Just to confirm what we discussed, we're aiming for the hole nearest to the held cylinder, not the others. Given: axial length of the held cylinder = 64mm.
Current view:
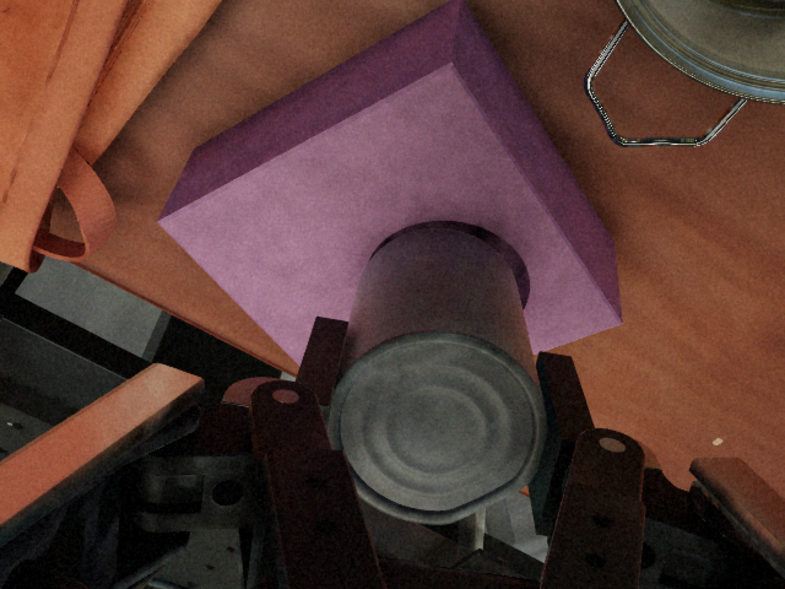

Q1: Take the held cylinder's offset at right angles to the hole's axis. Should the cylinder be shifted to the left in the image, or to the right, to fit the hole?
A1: It should be shifted to the right.

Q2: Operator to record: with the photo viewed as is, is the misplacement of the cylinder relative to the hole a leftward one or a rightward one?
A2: Leftward

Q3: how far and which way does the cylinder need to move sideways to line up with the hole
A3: 2.1 mm right

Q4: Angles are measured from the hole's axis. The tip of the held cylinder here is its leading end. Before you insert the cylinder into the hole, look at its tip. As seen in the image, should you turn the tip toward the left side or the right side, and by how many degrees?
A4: The right side, 3 degrees

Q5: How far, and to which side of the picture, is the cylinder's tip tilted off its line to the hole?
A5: 3° to the left

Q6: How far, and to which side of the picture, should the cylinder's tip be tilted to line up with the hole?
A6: 3° to the right

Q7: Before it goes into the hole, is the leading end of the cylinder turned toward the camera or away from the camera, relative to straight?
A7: away

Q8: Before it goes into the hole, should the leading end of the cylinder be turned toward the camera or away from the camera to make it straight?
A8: toward

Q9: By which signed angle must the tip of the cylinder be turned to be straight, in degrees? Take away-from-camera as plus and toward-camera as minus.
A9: -20°
